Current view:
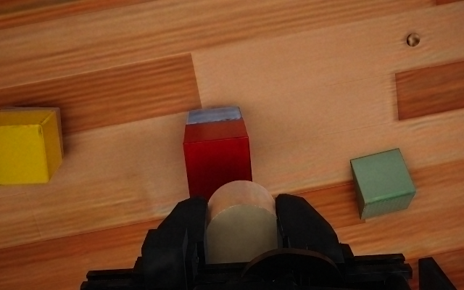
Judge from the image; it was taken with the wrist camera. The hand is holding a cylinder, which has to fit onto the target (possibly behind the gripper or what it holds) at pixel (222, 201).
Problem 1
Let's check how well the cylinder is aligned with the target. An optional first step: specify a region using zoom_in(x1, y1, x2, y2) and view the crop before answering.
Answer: zoom_in(100, 30, 360, 290)
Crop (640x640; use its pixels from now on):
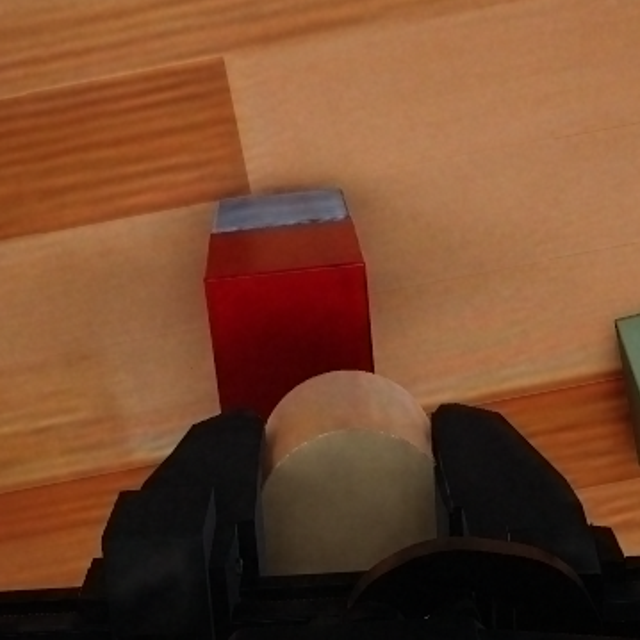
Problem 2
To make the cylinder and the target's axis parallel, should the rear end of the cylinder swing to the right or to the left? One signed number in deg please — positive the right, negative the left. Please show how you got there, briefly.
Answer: Leading end at (347, 452)
30 mm back along its center line: (363, 523)
If it were straight, that would be at (362, 542)
The difference has a component of 2.6 px to the right
At about 6.95 px/mm, that's 2.6 / 6.95 = 0.4 mm
Its rear end leans asin(0.4 / 30) = 1° that way, so its leading end points to the left
Answer: -1
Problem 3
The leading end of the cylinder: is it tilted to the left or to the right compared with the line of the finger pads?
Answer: Left
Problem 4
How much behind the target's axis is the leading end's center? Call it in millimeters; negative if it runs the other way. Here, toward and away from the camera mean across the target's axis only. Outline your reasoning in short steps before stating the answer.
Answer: Leading end at (347, 452), target at (300, 421)
Gap along the axis ≈ 24.1 mm
Pushed straight on, it lands at (337, 396)
Its miss has a component of 19.8 px toward the viewer
Scale that way ≈ 4.92 px/mm
Offset = 19.8 / 4.92 = 4.0 mm
Answer: -4.0
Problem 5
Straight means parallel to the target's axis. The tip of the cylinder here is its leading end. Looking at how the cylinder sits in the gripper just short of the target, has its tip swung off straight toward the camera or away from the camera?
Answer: Its tip has swung 5° away from the camera.
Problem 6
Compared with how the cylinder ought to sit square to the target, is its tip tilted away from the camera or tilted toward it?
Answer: Away from the camera
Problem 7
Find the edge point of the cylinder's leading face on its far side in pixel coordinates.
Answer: (357, 532)
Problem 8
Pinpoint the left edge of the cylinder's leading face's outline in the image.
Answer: (260, 464)
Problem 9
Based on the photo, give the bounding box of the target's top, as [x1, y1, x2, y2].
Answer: [201, 260, 392, 569]
